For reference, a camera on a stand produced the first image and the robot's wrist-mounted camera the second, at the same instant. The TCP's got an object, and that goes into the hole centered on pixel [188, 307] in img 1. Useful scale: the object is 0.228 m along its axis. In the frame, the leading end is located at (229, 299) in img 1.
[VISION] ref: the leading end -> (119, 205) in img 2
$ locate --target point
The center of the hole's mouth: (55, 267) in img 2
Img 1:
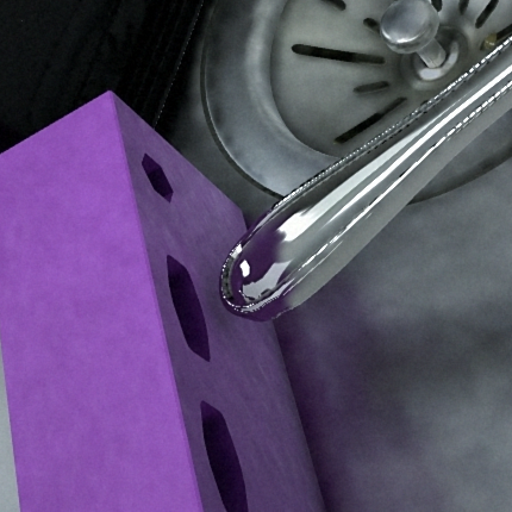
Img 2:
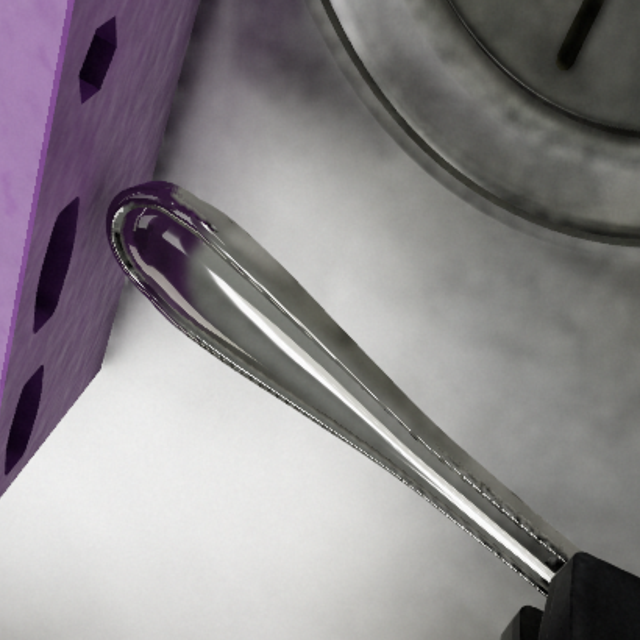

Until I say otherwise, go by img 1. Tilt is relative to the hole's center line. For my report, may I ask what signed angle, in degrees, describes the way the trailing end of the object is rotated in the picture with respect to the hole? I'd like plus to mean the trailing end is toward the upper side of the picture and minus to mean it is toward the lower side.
+9°

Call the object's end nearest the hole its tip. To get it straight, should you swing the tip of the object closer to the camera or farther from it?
closer

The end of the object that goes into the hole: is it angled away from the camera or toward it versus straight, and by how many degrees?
Away from the camera, 16°

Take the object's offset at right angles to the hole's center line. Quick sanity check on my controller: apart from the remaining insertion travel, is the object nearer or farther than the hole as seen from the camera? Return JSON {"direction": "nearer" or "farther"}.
{"direction": "farther"}
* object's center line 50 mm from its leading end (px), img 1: (407, 156)
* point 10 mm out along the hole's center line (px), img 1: (232, 282)
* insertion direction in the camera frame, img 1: [-0.87, 0.48, 0.15]
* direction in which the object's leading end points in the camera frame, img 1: [-0.71, 0.57, 0.41]
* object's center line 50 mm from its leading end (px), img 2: (366, 409)
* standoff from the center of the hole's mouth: 3 mm
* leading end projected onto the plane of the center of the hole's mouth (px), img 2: (99, 195)
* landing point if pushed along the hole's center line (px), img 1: (217, 306)
